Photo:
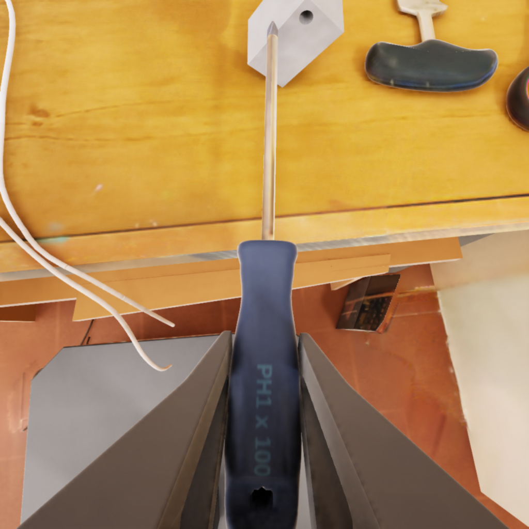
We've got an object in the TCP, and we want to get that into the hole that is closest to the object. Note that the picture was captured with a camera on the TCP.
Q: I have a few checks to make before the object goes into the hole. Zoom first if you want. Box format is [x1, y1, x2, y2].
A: [230, 0, 370, 140]
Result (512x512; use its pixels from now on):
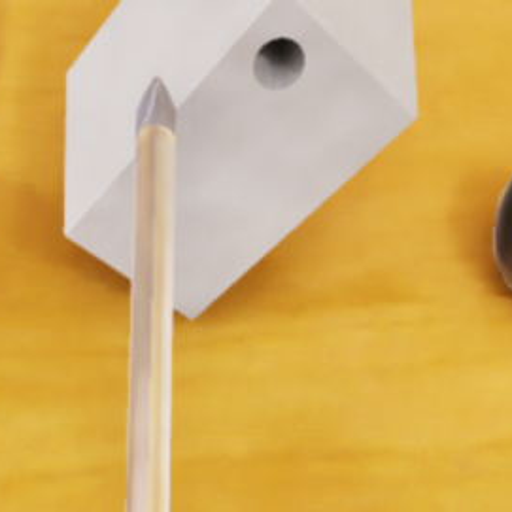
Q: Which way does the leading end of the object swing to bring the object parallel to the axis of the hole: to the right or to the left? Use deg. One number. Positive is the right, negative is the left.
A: -1
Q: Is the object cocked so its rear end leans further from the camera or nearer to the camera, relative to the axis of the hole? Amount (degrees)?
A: 0°
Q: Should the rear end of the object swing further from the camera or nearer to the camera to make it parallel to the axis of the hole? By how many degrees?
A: 0°
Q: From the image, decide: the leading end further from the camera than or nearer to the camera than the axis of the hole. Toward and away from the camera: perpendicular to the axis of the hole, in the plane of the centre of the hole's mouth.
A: nearer
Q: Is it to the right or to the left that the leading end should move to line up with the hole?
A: right
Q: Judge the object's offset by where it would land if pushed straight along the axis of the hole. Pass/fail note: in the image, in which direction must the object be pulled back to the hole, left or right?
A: Right
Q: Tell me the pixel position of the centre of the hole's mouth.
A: [278, 64]
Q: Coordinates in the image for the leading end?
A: [157, 77]
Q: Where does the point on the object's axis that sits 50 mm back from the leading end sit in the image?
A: [148, 431]
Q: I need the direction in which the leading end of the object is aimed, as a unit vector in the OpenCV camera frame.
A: [0.03, -0.98, 0.20]
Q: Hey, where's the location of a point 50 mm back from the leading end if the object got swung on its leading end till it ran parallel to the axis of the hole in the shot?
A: [158, 430]
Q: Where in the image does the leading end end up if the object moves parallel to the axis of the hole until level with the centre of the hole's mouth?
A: [157, 37]
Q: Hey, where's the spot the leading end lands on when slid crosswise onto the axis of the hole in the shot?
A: [280, 104]
